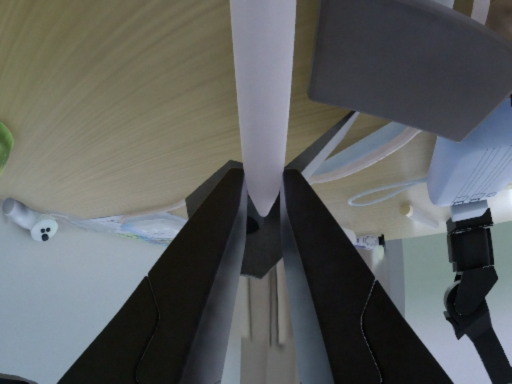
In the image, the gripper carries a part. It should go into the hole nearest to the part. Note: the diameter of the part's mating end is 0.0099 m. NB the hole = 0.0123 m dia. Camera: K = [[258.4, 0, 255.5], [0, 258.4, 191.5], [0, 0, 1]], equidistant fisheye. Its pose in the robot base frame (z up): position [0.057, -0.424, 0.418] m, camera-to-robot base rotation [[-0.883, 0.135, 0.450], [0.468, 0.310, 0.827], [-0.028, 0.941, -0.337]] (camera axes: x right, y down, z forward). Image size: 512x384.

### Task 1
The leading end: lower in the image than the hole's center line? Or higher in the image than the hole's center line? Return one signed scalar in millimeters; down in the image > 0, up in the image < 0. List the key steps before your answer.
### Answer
Leading end at (263, 212), hole at (245, 215)
Gap along the axis ≈ 2.3 mm
Pushed straight in, it lands at (262, 214)
Its miss has a component of 1.4 px up in the image
Scale that way ≈ 3.02 px/mm
Offset = 1.4 / 3.02 = 0.5 mm
Answer: -0.5
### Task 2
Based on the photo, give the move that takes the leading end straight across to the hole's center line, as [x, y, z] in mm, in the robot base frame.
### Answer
[4.9, -2.9, 0.6]
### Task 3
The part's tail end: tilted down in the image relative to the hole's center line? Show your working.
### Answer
Leading end at (263, 212)
50 mm back along its center line: (264, 58)
If it were straight, that would be at (291, 114)
The difference has a component of 63.5 px up in the image
At about 4.65 px/mm, that's 63.5 / 4.65 = 13.7 mm
Its tail end leans asin(13.7 / 50) = 16° that way, so its leading end points down in the image
Answer: no
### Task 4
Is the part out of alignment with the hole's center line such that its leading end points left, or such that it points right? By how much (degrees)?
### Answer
right, 4°
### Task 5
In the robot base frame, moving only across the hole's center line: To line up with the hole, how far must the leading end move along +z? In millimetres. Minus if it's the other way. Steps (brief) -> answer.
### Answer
Move right ≈ -5.7 mm, along [-0.86, 0.51, -0.03]
Move down in the image ≈ 0.5 mm, along [-0.02, 0.01, 1.00]
z: -5.7 × -0.03 + 0.5 × 1.0 = 0.7 mm
Answer: 0.7
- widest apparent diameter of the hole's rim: 39 px
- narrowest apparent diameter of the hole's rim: 37 px
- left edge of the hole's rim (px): (225, 215)
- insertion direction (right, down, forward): [-0.05, 0.34, 0.94]
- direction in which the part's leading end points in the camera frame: [0.02, 0.58, 0.81]
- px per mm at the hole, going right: 3.1
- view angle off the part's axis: 31°
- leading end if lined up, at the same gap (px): (245, 213)
